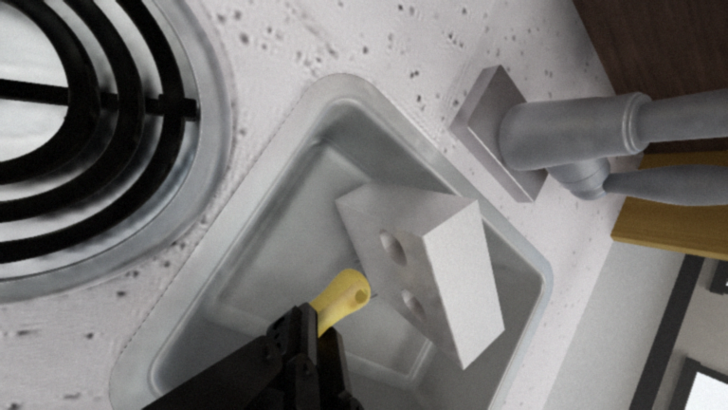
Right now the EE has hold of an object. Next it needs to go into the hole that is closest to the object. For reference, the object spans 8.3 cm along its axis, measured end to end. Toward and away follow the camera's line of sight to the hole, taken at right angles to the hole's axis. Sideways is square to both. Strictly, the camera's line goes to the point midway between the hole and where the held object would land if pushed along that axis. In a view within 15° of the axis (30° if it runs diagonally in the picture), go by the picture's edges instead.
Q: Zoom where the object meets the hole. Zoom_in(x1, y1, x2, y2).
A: zoom_in(300, 180, 460, 340)
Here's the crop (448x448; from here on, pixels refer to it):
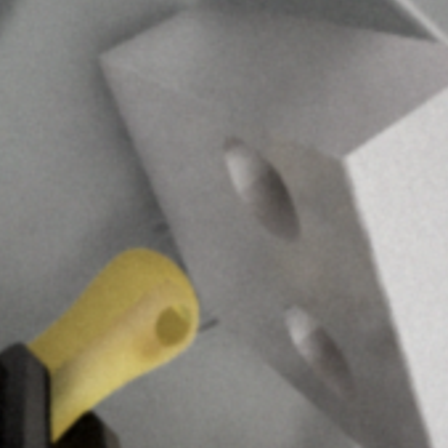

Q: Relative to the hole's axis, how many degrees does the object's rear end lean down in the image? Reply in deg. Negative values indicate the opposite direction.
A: 5.5

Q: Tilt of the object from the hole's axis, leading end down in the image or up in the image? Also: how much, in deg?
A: 5.5 deg up

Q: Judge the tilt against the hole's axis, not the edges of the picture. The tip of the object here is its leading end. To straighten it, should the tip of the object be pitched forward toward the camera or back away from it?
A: The tip should be pitched back away from the camera.

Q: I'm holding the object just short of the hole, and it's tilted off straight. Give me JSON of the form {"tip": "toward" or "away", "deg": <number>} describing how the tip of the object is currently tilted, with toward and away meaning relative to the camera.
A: {"tip": "toward", "deg": 4.7}
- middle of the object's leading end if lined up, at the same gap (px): (181, 242)
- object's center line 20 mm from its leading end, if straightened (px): (100, 330)
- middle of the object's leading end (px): (183, 273)
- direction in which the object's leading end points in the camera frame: [0.77, -0.56, 0.30]
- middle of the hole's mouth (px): (260, 189)
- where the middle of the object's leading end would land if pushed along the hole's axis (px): (257, 222)
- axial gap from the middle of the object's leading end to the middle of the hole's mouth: 2.0 cm

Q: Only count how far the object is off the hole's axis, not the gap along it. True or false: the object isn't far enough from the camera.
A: False
